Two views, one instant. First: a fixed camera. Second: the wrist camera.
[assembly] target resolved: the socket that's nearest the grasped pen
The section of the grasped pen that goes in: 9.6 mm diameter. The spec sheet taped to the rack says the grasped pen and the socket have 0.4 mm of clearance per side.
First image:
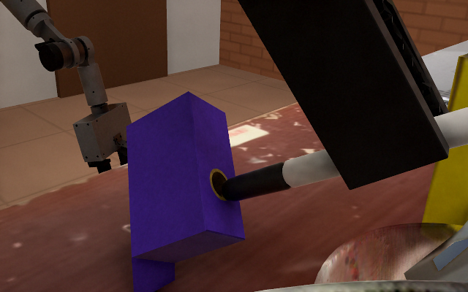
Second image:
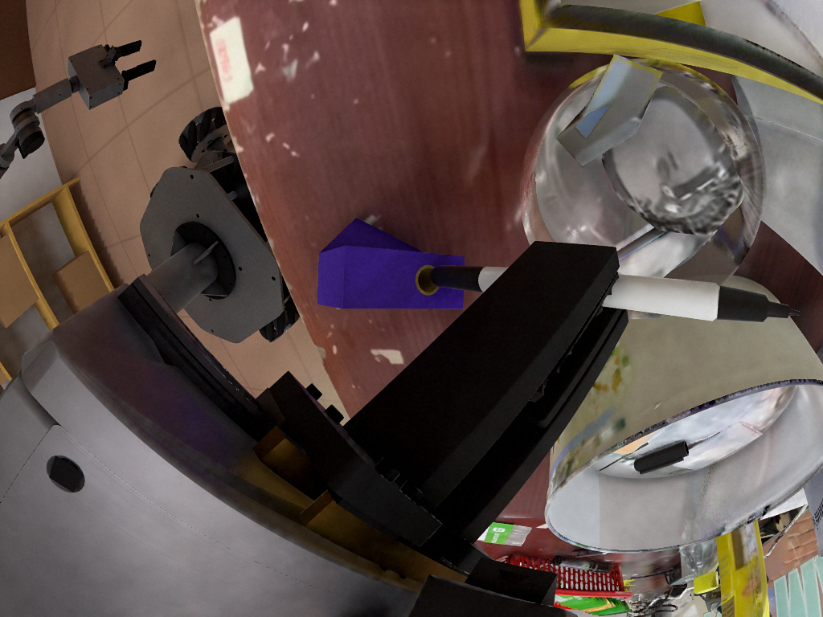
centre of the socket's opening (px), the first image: [220, 184]
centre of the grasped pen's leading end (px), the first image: [225, 191]
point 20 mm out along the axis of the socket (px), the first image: [264, 166]
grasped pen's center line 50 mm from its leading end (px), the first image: [346, 158]
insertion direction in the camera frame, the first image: [-0.80, 0.37, 0.47]
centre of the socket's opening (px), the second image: [428, 280]
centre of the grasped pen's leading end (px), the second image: [434, 275]
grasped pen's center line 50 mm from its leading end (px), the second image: [534, 283]
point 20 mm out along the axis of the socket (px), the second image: [457, 279]
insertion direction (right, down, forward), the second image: [-0.51, -0.06, 0.86]
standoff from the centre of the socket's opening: 0.7 mm
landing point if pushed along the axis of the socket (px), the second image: [433, 275]
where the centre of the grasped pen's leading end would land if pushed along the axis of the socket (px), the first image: [224, 192]
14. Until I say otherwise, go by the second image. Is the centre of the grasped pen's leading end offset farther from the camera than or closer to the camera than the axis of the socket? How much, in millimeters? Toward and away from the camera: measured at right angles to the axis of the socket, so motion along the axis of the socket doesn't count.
farther, 2.9 mm
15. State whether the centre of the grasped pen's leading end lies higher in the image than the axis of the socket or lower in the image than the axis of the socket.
higher
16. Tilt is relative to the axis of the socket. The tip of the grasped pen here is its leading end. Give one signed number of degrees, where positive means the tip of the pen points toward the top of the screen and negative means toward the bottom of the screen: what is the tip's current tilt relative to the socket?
4
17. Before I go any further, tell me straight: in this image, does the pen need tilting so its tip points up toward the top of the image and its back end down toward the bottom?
No
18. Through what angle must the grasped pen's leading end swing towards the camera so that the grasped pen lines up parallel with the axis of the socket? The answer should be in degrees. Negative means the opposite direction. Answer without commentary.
-7
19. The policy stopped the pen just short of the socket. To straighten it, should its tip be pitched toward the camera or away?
Its tip should be pitched away from the camera.
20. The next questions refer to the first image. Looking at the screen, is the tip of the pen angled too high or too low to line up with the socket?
Too high
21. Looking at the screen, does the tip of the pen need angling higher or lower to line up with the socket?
Lower
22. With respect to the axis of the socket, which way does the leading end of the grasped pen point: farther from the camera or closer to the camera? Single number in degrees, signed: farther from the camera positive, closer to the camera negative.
6
